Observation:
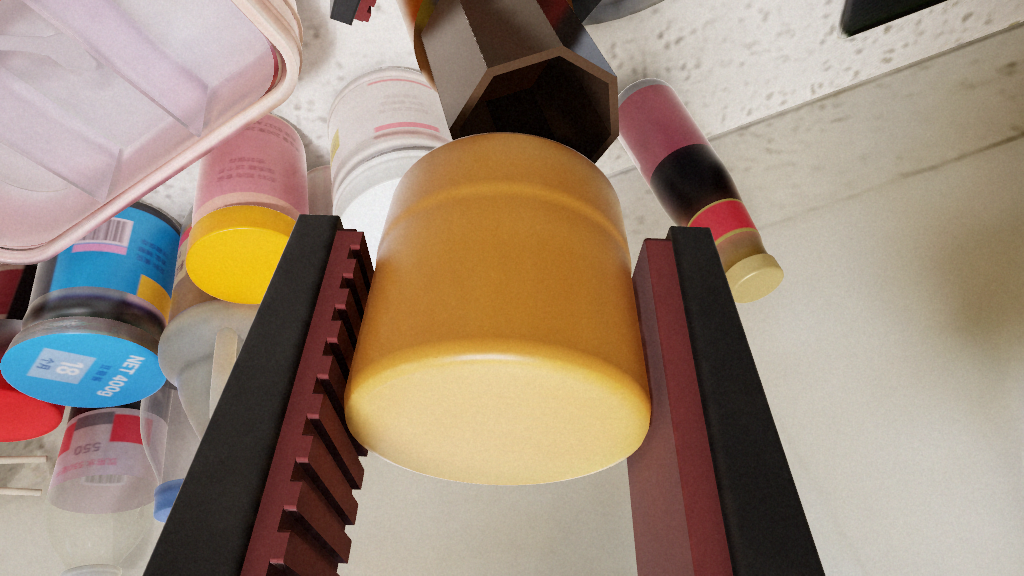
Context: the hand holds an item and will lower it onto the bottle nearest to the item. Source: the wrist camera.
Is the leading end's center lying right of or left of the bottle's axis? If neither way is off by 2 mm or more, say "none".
Left
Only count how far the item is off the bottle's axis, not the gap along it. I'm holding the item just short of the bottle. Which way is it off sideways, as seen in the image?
Left.
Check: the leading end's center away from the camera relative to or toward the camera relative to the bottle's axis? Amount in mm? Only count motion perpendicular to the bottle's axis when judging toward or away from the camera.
Away, 1 mm
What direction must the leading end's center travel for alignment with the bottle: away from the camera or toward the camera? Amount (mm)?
Toward, 1 mm
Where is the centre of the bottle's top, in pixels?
x=538, y=133
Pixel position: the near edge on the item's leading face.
x=467, y=133
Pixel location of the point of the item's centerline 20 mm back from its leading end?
x=500, y=342
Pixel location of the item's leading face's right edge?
x=620, y=202
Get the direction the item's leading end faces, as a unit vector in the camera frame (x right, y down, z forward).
[0.02, -0.78, 0.62]
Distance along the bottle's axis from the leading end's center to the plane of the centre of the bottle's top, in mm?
15 mm
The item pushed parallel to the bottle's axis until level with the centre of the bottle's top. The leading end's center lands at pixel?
x=484, y=160
